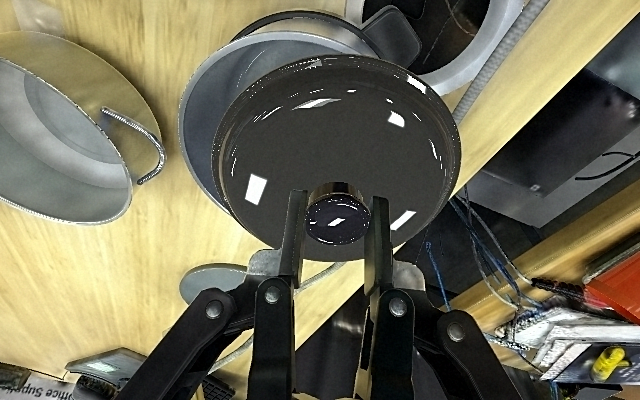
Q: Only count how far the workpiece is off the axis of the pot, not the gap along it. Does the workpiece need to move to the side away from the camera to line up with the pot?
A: No
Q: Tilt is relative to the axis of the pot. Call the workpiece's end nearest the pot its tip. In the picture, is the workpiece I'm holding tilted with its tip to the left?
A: Yes
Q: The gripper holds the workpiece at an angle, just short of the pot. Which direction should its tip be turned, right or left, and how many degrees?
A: Right, 4 degrees
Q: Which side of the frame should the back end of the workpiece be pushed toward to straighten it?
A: Left
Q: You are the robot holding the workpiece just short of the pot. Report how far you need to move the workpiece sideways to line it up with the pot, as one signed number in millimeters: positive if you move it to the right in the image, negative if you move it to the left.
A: -21 mm
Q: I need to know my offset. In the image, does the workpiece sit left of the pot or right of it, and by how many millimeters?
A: Right of it, 21 mm
